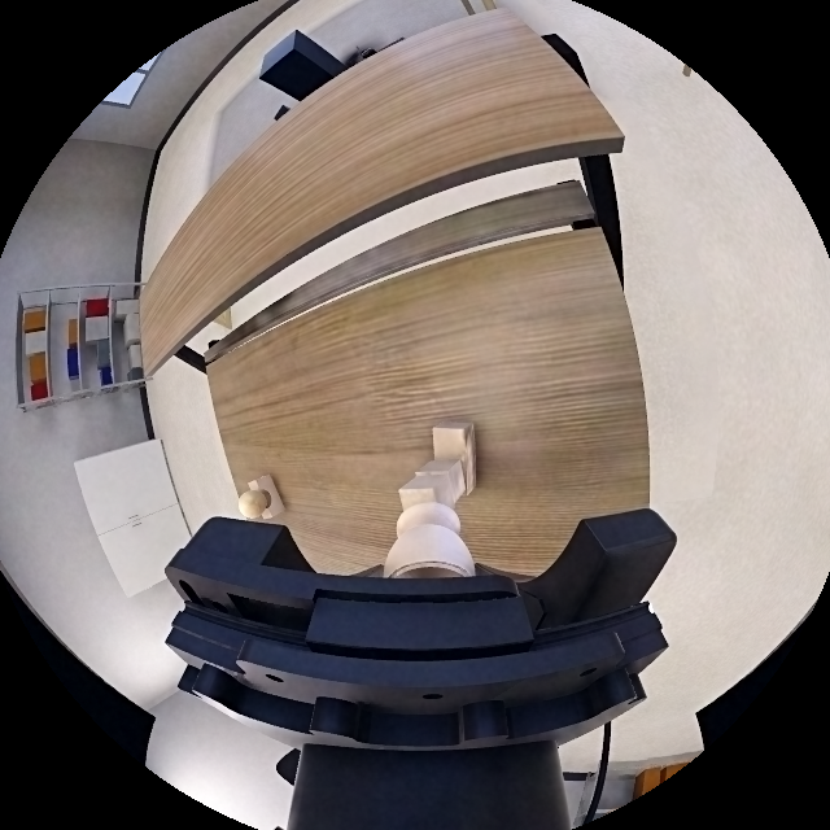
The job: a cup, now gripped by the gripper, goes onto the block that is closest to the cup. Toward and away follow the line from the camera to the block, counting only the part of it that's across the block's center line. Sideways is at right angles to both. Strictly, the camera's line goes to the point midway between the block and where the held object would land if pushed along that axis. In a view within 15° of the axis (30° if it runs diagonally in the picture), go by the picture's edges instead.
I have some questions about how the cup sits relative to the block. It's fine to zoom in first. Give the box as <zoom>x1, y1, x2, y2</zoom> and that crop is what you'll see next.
<zoom>330, 450, 500, 620</zoom>
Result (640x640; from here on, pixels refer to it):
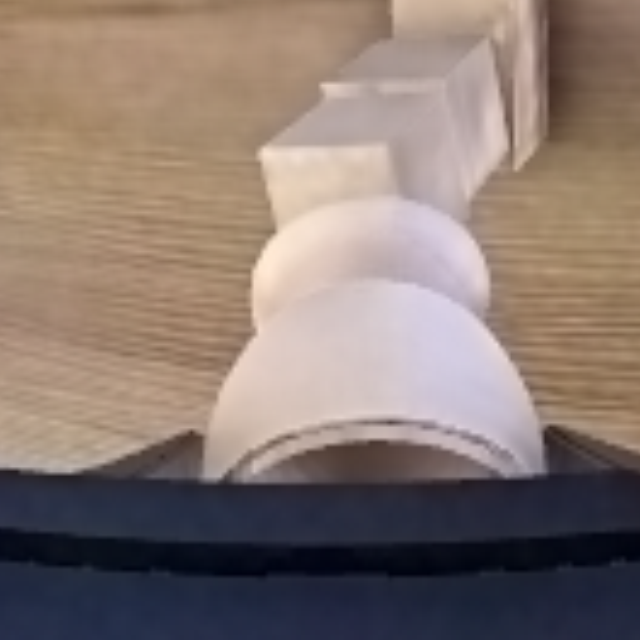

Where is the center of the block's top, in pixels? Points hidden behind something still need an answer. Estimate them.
(334, 218)

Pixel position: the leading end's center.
(370, 293)

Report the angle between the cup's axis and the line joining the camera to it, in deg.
36.3°

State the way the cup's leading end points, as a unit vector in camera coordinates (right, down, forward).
[0.02, -0.26, 0.97]

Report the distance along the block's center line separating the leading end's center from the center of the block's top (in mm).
21 mm

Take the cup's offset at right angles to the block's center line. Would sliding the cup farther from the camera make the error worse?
No

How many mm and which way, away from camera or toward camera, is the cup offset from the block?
10 mm toward the camera.

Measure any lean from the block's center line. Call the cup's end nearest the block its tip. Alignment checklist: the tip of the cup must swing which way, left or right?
right
